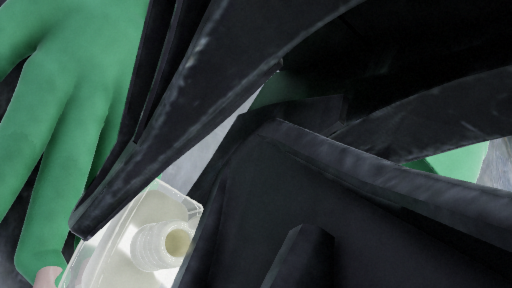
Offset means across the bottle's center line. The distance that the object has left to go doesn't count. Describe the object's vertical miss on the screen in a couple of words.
Too far up
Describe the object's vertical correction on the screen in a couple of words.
Move it down
